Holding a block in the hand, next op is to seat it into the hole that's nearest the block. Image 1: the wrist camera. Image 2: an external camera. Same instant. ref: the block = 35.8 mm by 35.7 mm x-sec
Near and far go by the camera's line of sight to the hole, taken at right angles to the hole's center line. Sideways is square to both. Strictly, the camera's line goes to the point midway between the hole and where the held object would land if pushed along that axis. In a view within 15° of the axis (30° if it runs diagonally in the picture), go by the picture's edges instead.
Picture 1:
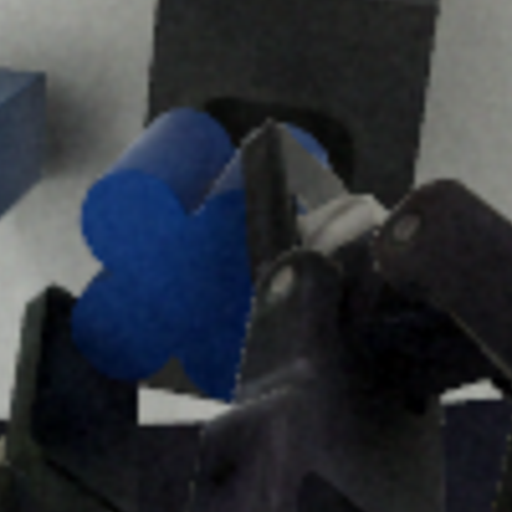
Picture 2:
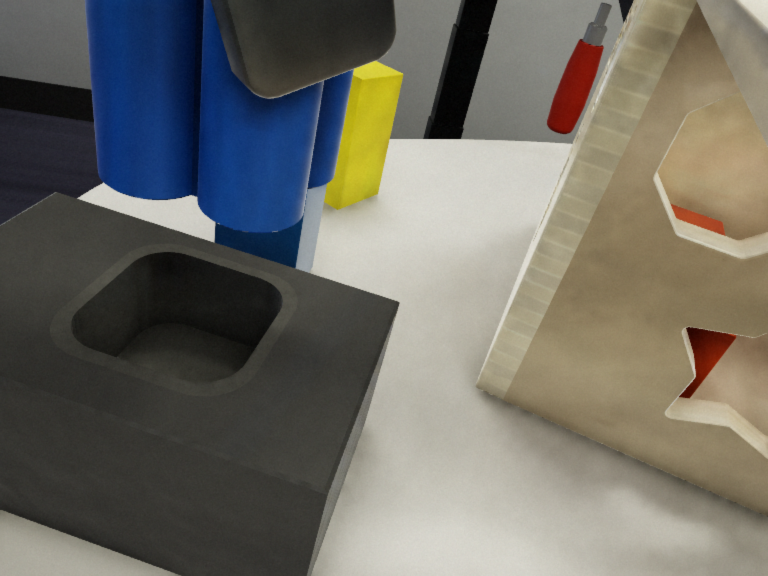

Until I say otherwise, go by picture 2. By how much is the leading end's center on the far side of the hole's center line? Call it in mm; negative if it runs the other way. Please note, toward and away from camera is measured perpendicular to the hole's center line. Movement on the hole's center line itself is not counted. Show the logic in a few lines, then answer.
Picture 2: leading end at (226, 171), hole at (185, 309)
Picture 1: leading end at (229, 208), hole at (263, 186)
Let g be the gap along the axis, d the offset away from picture 2's camera, and s the offset to the right in picture 2
s ≈ 7.2 mm
In picture 2 it looks 25.5 mm out along the axis: 0.76 g + 0.65 d - 0.02 s = 25.5
In picture 1 it looks -3.8 mm across the axis (right is positive): -0.71 d - 0.71 s = -3.8
Solving: g = 35.3 mm, d = -1.8 mm
So: -1.8
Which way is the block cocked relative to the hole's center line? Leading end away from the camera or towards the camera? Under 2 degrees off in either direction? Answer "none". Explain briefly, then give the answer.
If it were straight, the block would be seen about 63° from end-on
It's seen about 63° from end-on
Its tail end leans 63 - 63 = 0°
So: none
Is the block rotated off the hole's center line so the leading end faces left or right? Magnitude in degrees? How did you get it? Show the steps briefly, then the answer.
Leading end at (226, 171)
10 mm back along its center line: (229, 120)
If it were straight, that would be at (229, 120)
The difference has a component of 0.5 px right
At about 5.93 px/mm, that's 0.5 / 5.93 = 0.1 mm
Its tail end leans asin(0.1 / 10) = 1° that way, so its leading end points left
So: Left, 1 degree
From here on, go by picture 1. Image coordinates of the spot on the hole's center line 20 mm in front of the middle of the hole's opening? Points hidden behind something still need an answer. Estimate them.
(247, 218)
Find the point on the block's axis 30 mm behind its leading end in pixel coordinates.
(195, 267)
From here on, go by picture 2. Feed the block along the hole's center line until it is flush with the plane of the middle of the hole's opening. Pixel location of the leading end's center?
(219, 315)
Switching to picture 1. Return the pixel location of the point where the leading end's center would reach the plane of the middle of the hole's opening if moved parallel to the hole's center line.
(259, 153)
